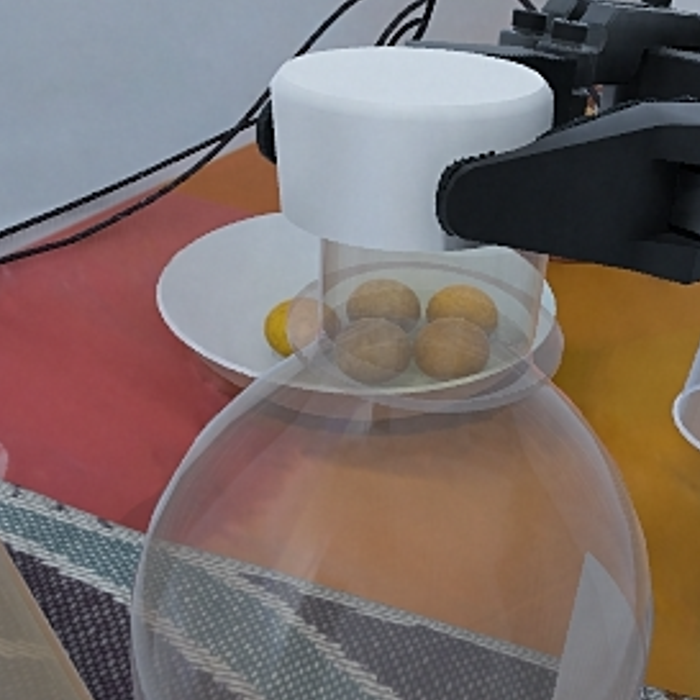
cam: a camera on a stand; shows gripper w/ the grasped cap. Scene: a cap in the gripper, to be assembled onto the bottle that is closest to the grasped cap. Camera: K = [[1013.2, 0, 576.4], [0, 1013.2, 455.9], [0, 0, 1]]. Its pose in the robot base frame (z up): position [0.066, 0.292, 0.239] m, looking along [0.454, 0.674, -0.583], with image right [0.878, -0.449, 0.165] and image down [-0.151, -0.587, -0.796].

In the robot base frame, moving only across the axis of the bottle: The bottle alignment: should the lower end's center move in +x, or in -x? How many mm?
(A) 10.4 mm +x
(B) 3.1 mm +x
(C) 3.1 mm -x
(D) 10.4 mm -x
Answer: B
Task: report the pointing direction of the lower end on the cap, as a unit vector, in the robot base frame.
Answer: [0.05, -0.11, -0.99]
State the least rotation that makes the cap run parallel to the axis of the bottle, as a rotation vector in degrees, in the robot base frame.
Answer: [6, 3, 0]
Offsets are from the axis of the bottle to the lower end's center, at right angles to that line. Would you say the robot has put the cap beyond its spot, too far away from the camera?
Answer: No
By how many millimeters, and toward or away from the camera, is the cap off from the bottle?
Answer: 1.5 mm toward the camera.
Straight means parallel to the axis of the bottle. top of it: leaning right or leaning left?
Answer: left
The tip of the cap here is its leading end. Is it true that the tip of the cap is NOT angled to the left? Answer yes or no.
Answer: yes
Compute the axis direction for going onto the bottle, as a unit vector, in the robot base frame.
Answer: [0.00, 0.00, -1.00]
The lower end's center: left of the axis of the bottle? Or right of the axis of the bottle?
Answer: left
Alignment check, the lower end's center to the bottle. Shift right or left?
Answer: right
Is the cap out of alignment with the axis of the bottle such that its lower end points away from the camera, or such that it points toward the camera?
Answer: toward
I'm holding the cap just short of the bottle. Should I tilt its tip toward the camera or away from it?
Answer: Away from the camera.
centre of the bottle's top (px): (429,317)
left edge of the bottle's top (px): (287,302)
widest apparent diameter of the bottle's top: 279 px
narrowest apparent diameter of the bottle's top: 135 px
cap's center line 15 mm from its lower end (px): (414,77)
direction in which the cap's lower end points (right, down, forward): [-0.07, 0.85, 0.53]
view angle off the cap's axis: 72°
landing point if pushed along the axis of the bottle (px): (407,320)
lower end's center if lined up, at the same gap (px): (439,202)
